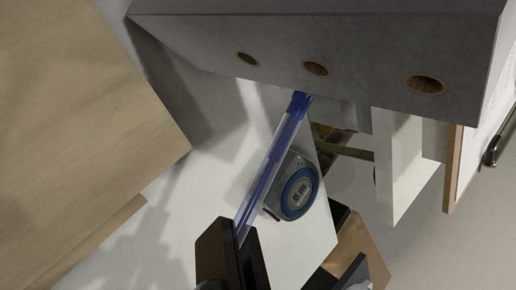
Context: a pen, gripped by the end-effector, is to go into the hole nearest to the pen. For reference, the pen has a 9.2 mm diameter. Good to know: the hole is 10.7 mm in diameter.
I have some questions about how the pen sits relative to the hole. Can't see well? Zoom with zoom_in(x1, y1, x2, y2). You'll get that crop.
zoom_in(250, 10, 400, 160)
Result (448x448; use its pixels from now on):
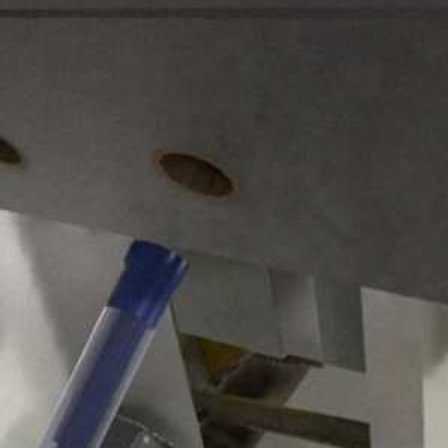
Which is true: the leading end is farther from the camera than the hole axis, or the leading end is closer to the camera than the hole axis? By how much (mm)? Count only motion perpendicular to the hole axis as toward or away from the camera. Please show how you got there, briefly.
Leading end at (161, 254), hole at (196, 175)
Gap along the axis ≈ 10.4 mm
Pushed straight in, it lands at (192, 188)
Its miss has a component of 13.9 px farther from the camera
Scale that way ≈ 2.92 px/mm
Offset = 13.9 / 2.92 = 4.8 mm
Final answer: 4.8 mm farther
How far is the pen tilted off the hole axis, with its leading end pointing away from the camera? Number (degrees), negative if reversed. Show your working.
If it were straight, the pen would be seen about 73° from end-on
It's seen about 77° from end-on
Its back end leans 77 - 73 = 4° farther from the camera, so its leading end points closer to the camera
Final answer: -4
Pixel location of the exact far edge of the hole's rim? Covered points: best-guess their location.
(189, 189)
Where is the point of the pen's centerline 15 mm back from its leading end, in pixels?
(114, 350)
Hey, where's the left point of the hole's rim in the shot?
(159, 159)
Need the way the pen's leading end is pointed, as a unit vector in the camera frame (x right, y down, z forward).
[0.43, -0.90, -0.01]
